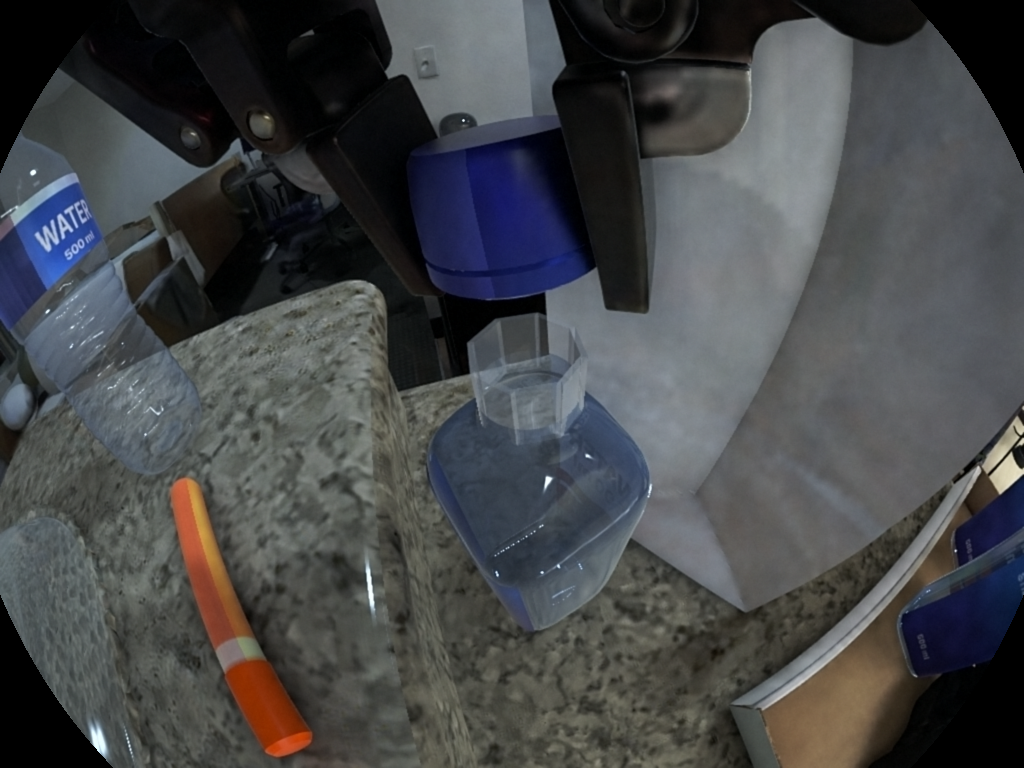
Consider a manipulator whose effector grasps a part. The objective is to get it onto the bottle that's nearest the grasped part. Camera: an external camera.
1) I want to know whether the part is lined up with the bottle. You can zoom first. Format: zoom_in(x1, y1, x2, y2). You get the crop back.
zoom_in(270, 80, 740, 550)
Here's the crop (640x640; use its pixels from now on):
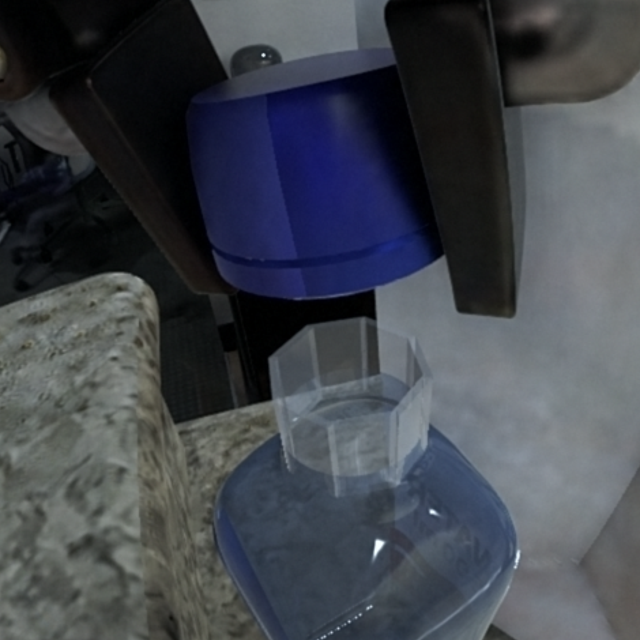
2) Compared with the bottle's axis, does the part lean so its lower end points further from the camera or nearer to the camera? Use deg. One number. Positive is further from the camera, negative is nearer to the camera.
-1
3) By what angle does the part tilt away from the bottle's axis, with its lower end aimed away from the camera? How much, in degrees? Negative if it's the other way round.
-1
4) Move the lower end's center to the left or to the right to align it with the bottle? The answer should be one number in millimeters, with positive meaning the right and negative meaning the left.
-0.3
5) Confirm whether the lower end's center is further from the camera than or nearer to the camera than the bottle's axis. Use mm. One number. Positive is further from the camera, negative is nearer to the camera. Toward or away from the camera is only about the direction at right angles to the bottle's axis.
-1.1
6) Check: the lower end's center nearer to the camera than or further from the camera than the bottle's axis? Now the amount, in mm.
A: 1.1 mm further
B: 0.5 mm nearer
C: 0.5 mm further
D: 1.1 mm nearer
D
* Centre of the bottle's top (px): (347, 366)
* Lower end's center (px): (340, 234)
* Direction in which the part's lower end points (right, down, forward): [0.19, 0.69, 0.70]
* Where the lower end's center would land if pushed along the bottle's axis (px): (350, 370)
